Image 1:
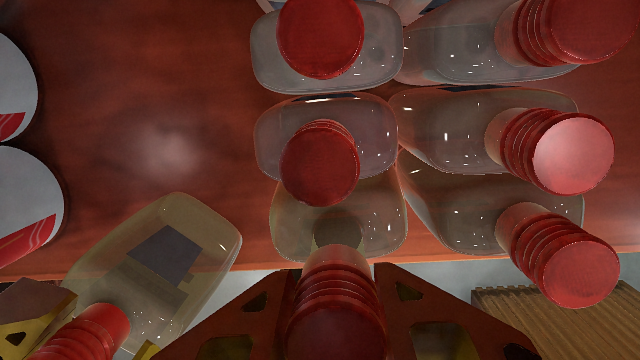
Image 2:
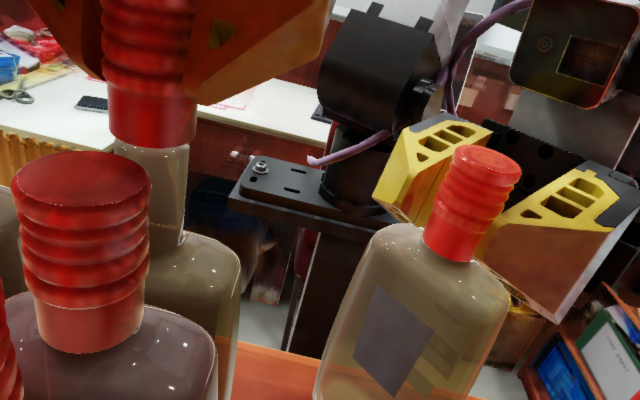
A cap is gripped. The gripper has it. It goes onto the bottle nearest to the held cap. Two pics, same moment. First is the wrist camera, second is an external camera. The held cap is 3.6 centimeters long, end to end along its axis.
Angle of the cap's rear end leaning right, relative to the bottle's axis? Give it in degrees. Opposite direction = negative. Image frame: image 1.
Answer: -0.1

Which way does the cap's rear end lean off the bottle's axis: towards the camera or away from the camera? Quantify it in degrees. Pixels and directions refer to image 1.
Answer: towards, 2.1°

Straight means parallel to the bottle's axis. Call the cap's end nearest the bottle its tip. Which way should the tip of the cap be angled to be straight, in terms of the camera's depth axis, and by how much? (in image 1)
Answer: Toward the camera, 2.1°

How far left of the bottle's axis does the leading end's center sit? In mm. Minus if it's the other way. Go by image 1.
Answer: 0.2
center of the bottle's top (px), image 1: (337, 270)
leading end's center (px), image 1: (336, 275)
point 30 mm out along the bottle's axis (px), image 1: (336, 328)
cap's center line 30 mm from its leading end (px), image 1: (335, 333)
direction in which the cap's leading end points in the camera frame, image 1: [0.05, -0.20, 0.98]
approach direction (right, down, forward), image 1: [0.05, -0.24, 0.97]
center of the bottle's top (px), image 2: (153, 143)
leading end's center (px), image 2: (153, 131)
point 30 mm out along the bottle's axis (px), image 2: (156, 24)
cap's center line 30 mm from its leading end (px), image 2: (155, 7)
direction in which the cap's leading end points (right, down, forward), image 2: [-0.22, 0.83, 0.52]
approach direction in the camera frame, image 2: [-0.23, 0.84, 0.49]
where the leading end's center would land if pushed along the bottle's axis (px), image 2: (153, 144)
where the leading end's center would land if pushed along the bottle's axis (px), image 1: (336, 270)

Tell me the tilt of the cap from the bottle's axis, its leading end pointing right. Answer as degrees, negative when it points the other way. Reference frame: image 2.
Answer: 0.9
